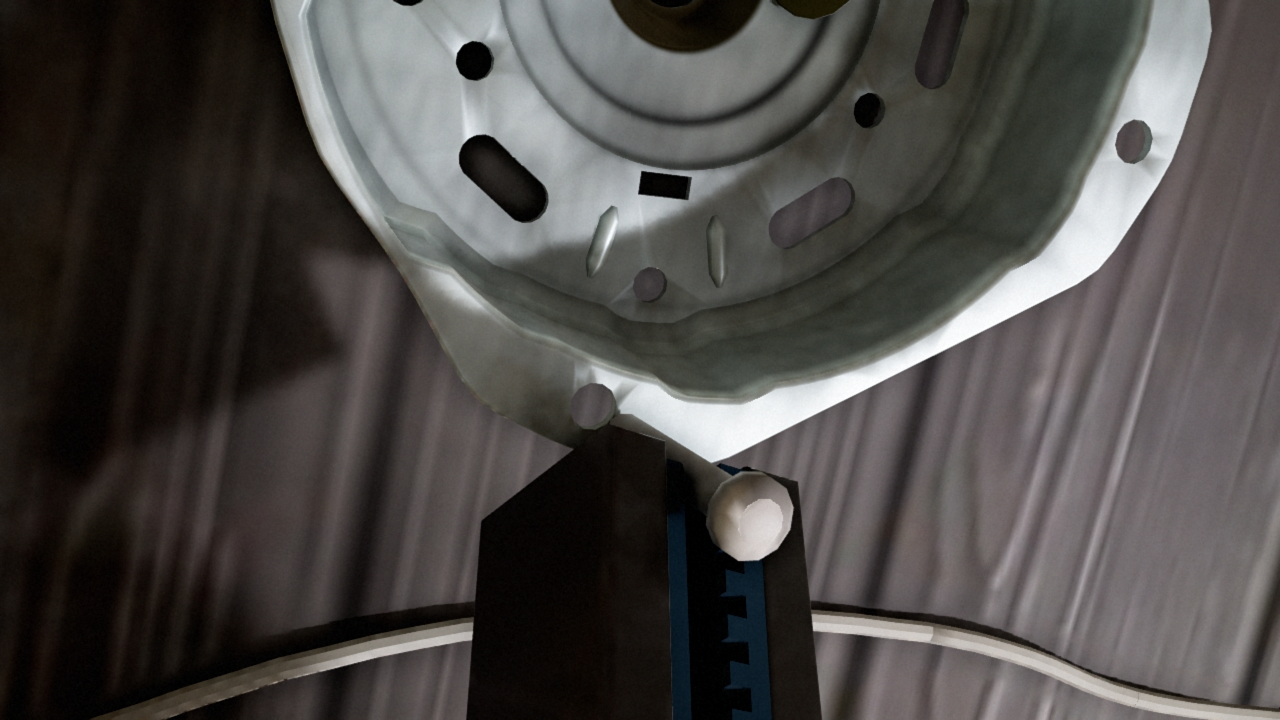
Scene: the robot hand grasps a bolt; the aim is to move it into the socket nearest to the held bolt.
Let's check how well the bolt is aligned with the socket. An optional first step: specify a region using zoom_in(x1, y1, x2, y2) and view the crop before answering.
zoom_in(470, 340, 750, 620)
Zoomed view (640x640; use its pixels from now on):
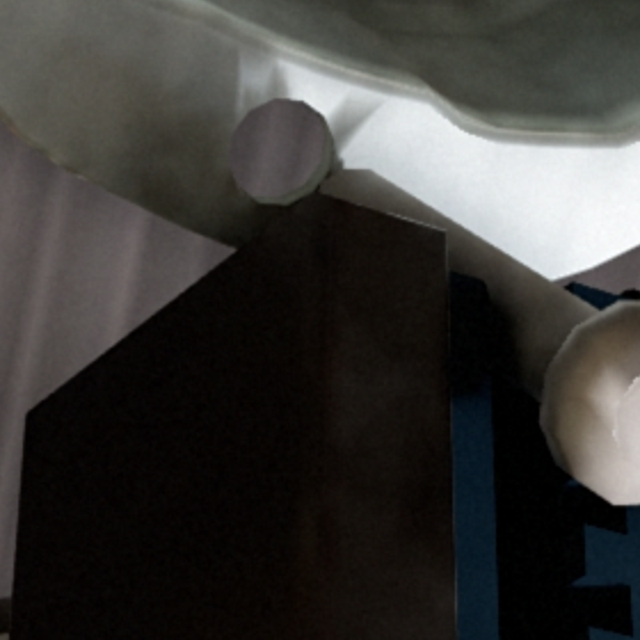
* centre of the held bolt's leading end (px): (346, 210)
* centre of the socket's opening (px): (280, 152)
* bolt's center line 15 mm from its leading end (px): (505, 315)
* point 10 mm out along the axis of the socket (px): (357, 217)
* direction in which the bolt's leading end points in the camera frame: [-0.42, -0.23, 0.88]
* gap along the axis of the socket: 2 mm
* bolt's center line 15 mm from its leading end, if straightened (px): (472, 319)
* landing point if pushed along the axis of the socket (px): (333, 200)
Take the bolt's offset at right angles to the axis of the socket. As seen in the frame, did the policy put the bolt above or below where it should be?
Below
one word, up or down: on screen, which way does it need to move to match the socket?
up
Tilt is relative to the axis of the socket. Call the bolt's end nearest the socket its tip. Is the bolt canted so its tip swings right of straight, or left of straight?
Left
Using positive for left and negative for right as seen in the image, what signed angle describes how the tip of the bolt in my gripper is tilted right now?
5°
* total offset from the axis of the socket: 3 mm
